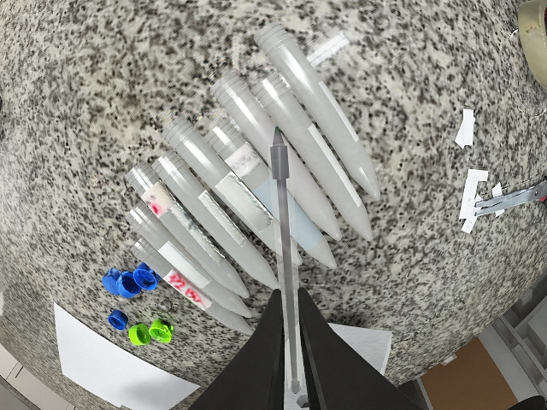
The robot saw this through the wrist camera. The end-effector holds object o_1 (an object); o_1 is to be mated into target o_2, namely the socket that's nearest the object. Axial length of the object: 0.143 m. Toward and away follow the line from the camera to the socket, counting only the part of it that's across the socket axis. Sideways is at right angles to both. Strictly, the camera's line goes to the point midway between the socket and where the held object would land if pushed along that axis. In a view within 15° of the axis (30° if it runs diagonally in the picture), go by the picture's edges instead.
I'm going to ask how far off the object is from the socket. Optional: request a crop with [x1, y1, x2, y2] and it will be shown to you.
[250, 310, 350, 410]
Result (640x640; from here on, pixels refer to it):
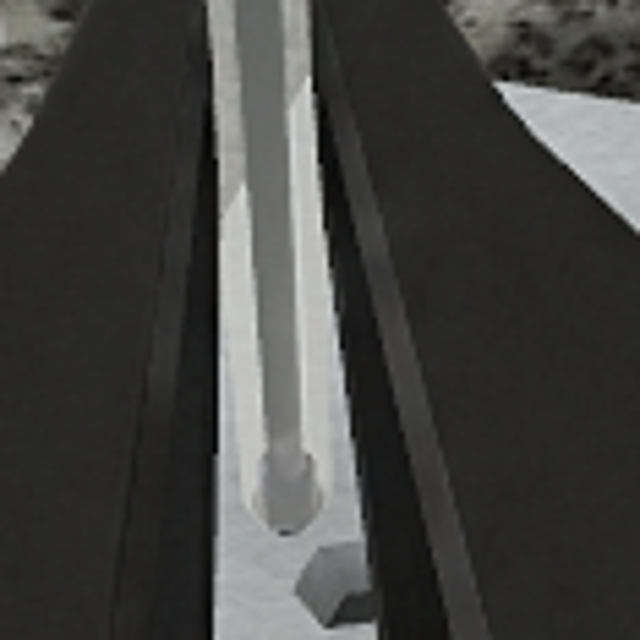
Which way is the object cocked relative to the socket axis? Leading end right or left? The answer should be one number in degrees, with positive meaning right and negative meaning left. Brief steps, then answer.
Leading end at [288, 510]
50 mm back along its center line: [268, 172]
If it were straight, that would be at [138, 237]
The difference has a component of 146.3 px right
At about 13.57 px/mm, that's 146.3 / 13.57 = 10.8 mm
Its rear end leans asin(10.8 / 50) = 12° that way, so its leading end points left
Final answer: -12
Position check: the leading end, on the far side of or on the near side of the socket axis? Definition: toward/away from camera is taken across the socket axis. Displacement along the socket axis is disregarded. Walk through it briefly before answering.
Leading end at [288, 510], socket at [349, 583]
Gap along the axis ≈ 13.9 mm
Pushed straight in, it lands at [317, 562]
Its miss has a component of 33.3 px to the far side
Scale that way ≈ 8.34 px/mm
Offset = 33.3 / 8.34 = 4.0 mm
Final answer: far side
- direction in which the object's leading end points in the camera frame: [0.08, 0.96, 0.27]
